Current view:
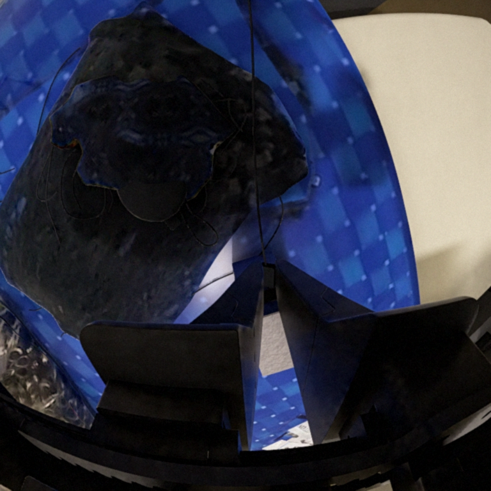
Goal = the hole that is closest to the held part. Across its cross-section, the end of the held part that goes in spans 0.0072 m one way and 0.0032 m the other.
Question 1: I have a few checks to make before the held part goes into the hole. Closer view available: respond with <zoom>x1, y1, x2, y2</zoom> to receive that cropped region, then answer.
<zoom>210, 230, 320, 340</zoom>
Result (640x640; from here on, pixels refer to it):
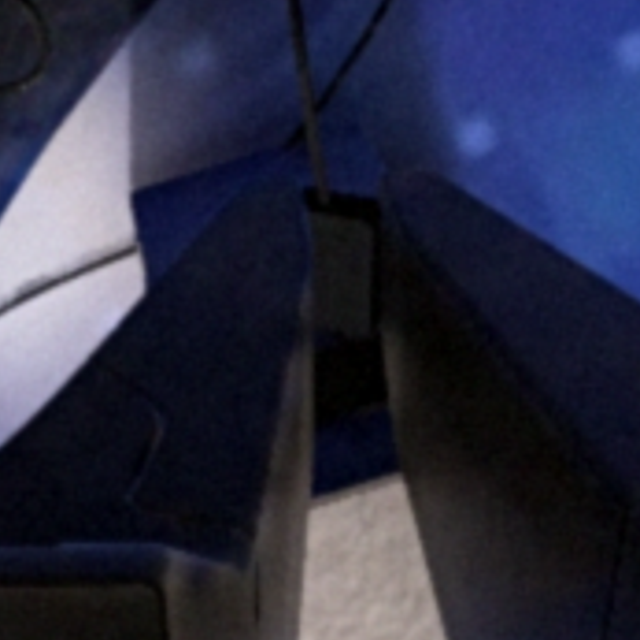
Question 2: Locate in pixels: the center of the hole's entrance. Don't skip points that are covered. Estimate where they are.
(346, 377)
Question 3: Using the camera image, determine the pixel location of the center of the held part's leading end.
(335, 326)
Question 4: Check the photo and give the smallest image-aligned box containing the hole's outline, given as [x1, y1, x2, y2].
[263, 325, 434, 426]
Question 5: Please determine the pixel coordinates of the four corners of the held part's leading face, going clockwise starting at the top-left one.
(301, 306), (385, 324), (371, 347), (285, 328)
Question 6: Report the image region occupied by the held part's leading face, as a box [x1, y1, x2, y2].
[285, 306, 385, 347]
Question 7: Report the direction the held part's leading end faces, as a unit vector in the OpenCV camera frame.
[0.04, 0.90, 0.43]
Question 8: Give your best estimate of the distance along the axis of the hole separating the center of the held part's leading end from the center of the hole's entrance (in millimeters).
4.7 mm
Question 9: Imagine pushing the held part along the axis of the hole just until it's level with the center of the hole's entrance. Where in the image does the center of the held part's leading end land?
(348, 374)
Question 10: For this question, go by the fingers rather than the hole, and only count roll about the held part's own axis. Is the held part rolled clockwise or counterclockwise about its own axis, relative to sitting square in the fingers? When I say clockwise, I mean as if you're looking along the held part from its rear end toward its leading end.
Clockwise
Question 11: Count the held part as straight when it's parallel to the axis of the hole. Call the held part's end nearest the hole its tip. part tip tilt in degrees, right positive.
-13
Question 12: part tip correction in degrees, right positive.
13
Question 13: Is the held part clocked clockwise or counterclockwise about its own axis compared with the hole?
Clockwise
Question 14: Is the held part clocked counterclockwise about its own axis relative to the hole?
No
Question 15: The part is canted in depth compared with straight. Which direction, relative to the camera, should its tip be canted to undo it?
Toward the camera
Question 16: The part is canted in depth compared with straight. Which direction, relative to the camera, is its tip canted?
Away from the camera
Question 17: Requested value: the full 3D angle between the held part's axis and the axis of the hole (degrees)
13 deg
